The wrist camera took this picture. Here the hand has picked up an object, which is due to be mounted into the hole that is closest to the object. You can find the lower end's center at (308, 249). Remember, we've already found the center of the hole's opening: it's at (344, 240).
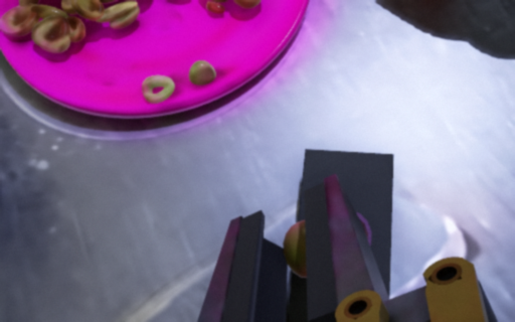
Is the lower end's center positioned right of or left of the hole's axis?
Left
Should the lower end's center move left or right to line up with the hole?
Right
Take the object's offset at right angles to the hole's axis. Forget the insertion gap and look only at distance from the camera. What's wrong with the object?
Too close to the camera.
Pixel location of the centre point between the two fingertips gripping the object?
(295, 225)
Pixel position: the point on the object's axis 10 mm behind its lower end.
(305, 242)
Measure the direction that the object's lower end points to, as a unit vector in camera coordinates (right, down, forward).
[0.21, 0.39, 0.90]
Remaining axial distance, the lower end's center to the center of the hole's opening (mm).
19 mm
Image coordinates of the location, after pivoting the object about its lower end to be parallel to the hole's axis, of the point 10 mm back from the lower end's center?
(307, 241)
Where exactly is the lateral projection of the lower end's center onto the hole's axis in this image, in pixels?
(345, 225)
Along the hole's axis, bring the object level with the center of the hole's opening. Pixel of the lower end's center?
(311, 263)
